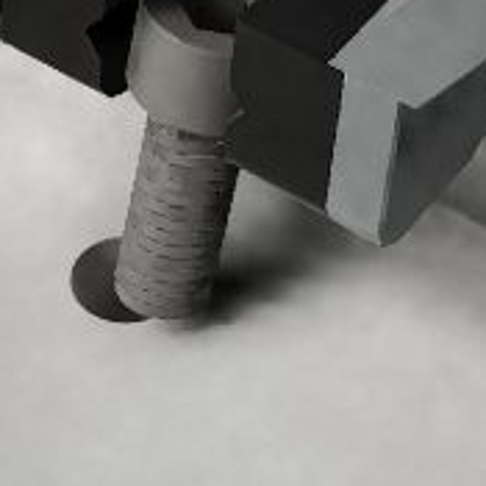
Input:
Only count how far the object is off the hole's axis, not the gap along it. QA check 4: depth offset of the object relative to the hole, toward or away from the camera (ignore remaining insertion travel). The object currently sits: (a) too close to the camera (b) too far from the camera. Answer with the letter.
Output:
a

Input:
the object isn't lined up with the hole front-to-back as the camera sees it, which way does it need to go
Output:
back, away from the camera

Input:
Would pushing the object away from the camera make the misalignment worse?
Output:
No

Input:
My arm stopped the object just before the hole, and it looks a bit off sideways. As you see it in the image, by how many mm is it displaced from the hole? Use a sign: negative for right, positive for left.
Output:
-3 mm

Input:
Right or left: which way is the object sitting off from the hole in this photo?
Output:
right

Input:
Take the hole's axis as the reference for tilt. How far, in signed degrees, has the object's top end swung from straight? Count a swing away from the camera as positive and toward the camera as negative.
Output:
+14°

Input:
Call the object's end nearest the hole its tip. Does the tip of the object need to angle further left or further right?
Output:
Further right

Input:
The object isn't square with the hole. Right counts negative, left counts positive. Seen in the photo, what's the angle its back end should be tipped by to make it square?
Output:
10°
